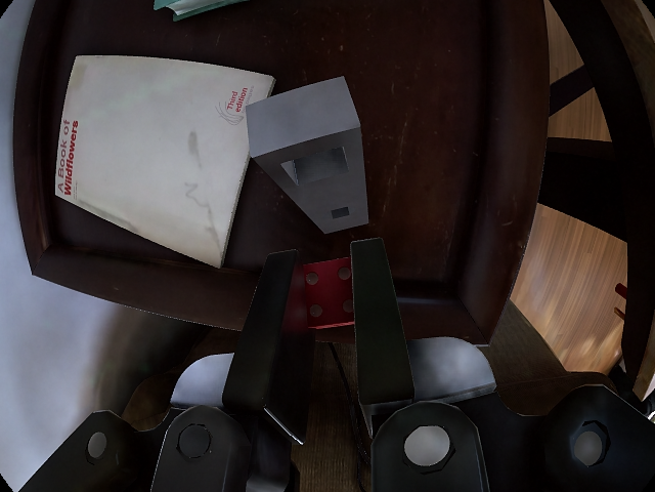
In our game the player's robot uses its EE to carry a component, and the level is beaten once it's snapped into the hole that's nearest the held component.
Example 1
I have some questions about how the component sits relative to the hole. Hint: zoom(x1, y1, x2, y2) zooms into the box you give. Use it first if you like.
zoom(180, 120, 430, 370)
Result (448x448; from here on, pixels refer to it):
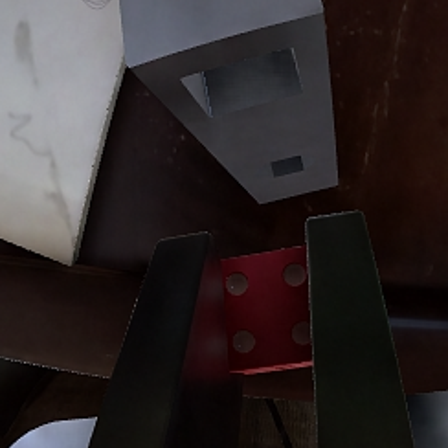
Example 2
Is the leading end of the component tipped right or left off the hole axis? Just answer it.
Right
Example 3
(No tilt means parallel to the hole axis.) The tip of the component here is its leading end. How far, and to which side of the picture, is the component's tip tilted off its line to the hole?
4° to the right
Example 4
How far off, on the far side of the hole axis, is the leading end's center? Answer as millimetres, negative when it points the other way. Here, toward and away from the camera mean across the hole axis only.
+4
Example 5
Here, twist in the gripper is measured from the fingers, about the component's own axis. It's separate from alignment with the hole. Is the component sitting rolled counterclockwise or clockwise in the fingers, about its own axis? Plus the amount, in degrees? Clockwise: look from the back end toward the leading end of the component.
0 degrees
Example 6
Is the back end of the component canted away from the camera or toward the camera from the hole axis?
Toward
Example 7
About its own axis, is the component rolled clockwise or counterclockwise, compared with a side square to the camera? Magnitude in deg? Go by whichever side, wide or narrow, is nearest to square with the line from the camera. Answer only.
Counterclockwise, 8 degrees
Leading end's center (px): (271, 264)
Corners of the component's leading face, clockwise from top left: (206, 261), (318, 242), (325, 267), (233, 282)
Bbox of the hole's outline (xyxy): [179, 47, 303, 118]
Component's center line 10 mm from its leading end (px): (280, 333)
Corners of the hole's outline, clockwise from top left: (179, 78), (293, 47), (303, 93), (209, 118)
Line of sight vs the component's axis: 76 degrees
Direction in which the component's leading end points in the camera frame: [-0.12, -0.94, 0.33]
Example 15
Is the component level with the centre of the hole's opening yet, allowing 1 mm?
No
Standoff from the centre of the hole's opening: 26 mm
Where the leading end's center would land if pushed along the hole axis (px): (235, 99)
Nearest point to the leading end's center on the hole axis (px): (285, 259)
